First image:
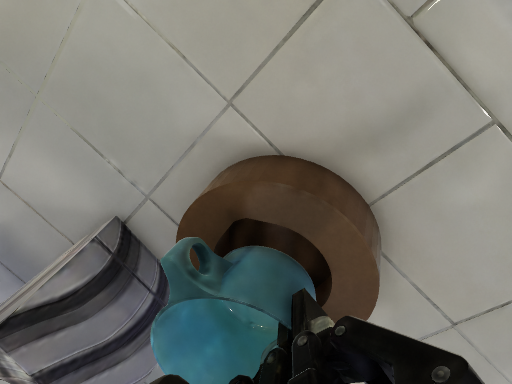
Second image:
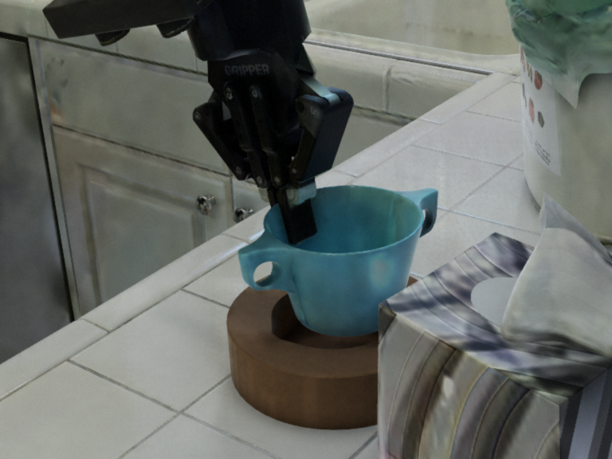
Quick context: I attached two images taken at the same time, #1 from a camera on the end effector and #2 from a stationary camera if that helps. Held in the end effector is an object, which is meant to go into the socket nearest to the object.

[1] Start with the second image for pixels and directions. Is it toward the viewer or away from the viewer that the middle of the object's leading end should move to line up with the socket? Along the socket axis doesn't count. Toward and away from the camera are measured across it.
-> away
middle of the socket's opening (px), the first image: (269, 274)
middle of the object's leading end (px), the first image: (265, 285)
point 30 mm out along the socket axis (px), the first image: (256, 306)
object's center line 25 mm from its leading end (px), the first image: (254, 312)
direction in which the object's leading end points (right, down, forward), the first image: [0.29, -0.46, 0.84]
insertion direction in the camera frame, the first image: [0.30, -0.47, 0.83]
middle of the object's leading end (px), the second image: (347, 310)
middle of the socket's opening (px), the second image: (335, 313)
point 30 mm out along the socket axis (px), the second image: (334, 272)
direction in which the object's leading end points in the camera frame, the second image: [0.05, 0.89, 0.44]
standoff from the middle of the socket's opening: 3 mm
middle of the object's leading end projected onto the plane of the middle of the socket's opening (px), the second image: (347, 314)
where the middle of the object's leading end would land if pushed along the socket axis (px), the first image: (266, 282)
